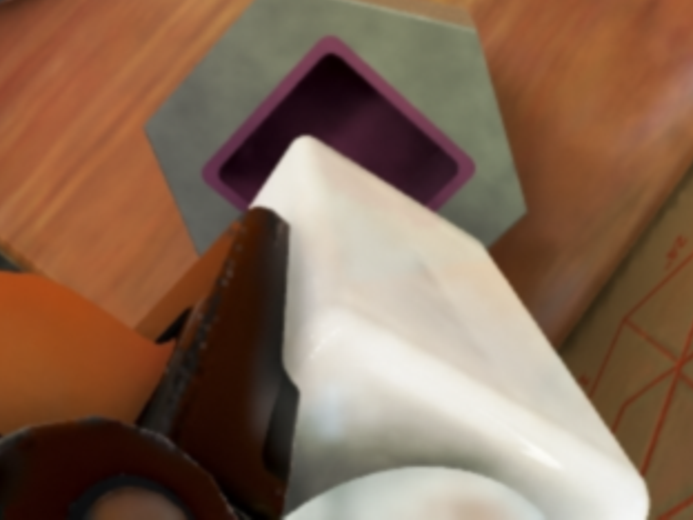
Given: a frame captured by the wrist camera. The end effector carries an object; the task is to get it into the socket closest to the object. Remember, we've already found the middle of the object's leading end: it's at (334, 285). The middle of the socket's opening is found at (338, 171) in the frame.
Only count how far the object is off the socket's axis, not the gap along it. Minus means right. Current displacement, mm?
-5.3 mm
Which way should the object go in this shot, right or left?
It should go left.
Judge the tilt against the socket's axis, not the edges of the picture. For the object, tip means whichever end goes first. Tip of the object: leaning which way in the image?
Left
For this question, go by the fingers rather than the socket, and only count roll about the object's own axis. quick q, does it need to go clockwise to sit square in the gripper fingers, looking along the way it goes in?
yes
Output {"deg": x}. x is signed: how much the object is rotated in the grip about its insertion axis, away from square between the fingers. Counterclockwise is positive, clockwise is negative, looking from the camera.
{"deg": 9.7}
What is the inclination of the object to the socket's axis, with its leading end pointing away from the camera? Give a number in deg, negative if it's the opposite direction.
+14.3
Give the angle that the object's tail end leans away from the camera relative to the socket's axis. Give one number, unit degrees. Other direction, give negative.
-14.3
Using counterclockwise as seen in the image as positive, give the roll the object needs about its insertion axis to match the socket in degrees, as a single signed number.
-8.4
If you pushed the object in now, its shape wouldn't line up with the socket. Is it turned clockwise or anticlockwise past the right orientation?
It's turned anticlockwise past it.
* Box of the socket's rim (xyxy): [213, 47, 463, 283]
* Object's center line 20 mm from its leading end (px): (345, 344)
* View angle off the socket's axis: 23.2°
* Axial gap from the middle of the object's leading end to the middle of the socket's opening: 38.5 mm
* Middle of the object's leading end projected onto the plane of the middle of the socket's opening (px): (360, 185)
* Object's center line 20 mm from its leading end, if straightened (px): (311, 375)
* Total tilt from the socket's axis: 16.3°
